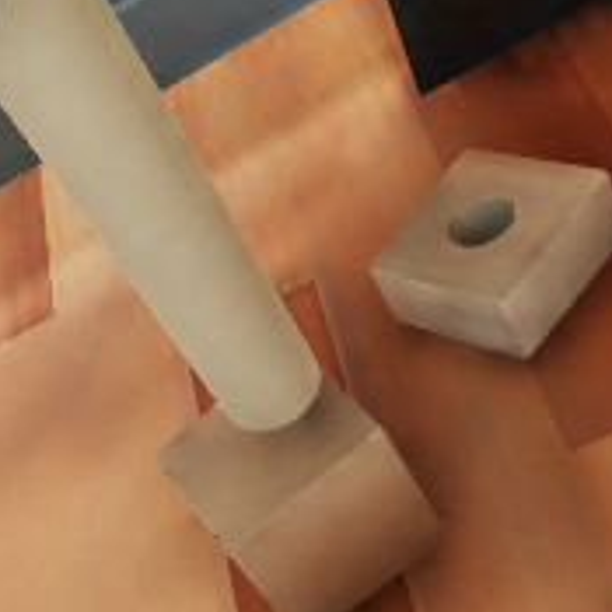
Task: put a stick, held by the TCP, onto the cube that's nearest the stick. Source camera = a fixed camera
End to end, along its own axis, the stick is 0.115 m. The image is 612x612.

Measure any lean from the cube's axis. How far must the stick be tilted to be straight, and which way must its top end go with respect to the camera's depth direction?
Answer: 10 degrees, top end away from the camera
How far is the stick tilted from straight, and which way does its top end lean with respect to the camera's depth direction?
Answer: 10 degrees, top end toward the camera
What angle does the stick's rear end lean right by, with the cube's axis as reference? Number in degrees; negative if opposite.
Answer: 1
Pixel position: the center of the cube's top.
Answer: [260, 442]
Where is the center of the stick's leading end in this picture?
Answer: [271, 388]
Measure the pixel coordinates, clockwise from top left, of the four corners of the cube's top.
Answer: [150, 454], [291, 340], [385, 428], [227, 552]
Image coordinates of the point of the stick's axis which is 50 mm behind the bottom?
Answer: [136, 169]
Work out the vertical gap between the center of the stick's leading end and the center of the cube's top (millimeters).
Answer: 8 mm
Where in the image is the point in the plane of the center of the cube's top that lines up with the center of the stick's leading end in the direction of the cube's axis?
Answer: [292, 419]
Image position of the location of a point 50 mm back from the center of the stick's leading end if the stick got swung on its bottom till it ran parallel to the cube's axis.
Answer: [105, 142]
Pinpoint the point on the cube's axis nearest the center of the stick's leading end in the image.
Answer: [238, 411]
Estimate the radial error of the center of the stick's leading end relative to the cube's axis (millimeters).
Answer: 6 mm
